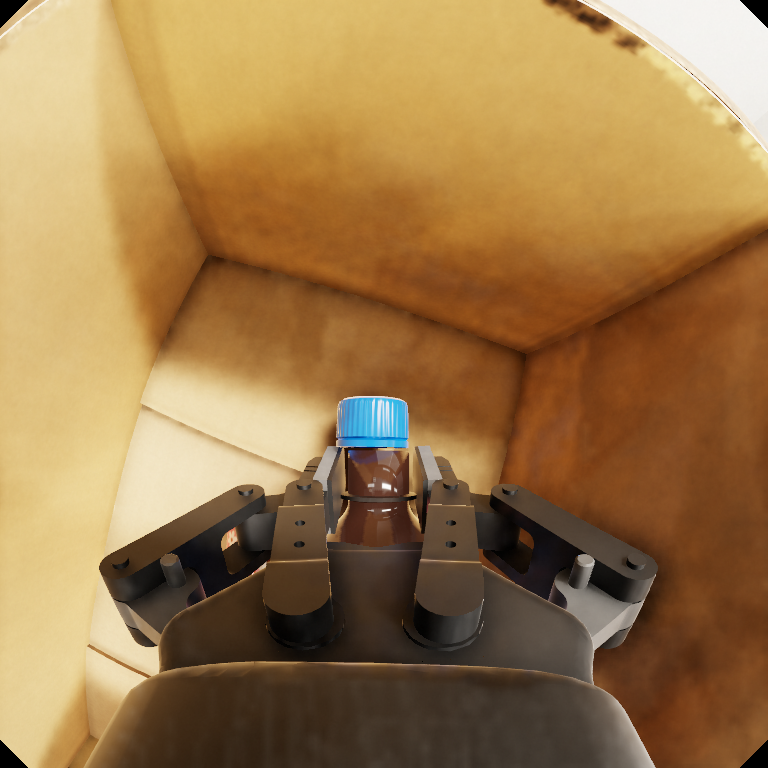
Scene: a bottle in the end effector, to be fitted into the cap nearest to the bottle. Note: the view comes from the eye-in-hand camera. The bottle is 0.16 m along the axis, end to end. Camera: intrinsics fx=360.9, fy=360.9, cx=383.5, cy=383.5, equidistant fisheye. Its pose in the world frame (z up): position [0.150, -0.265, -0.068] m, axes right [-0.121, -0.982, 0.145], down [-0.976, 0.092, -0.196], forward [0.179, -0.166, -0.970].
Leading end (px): (378, 450)
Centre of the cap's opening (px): (372, 447)
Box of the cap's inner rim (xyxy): [341, 446, 403, 448]
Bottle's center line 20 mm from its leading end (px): (378, 498)
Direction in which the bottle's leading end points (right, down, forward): [0.00, -0.98, 0.20]
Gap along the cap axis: 1 mm
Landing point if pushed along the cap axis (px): (378, 447)
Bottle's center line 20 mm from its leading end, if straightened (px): (378, 498)
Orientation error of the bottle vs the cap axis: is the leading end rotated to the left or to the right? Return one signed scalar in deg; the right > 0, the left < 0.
0
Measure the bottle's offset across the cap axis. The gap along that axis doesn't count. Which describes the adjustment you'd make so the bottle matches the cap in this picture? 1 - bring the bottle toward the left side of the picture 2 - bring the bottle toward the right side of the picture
1
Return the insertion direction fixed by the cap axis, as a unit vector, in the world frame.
[0.99, -0.13, 0.00]
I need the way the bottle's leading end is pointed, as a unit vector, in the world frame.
[0.99, -0.13, 0.00]
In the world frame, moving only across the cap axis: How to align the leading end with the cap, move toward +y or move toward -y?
+y
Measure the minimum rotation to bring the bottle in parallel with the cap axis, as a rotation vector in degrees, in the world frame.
[0, 0, 0]
